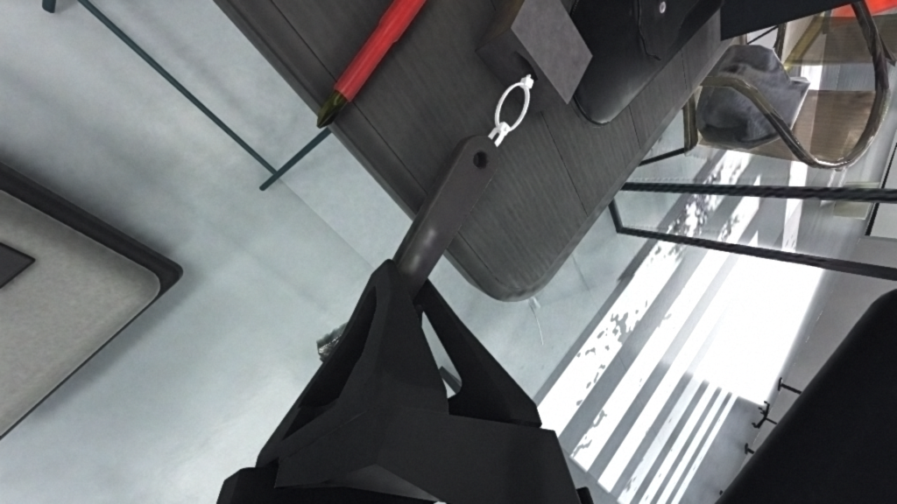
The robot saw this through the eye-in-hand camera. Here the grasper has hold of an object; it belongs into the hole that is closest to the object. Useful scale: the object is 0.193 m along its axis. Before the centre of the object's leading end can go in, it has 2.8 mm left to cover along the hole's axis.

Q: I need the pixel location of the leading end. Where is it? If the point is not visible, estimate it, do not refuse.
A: (530, 76)
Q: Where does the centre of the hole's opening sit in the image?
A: (524, 67)
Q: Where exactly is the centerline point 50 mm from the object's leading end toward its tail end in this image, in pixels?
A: (475, 168)
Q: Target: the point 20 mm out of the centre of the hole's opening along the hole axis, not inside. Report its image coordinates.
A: (505, 103)
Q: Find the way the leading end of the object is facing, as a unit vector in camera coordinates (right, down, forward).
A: [0.51, -0.86, -0.05]
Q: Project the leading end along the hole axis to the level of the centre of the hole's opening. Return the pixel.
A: (533, 71)
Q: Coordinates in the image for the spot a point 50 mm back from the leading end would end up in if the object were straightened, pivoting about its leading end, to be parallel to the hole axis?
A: (482, 169)
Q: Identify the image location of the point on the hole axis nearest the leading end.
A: (521, 72)
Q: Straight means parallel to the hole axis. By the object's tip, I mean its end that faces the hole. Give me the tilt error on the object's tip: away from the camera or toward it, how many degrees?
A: Toward the camera, 5°
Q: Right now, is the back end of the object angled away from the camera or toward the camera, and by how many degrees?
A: Away from the camera, 5 degrees
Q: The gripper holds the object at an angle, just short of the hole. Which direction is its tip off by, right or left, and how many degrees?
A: Right, 3 degrees
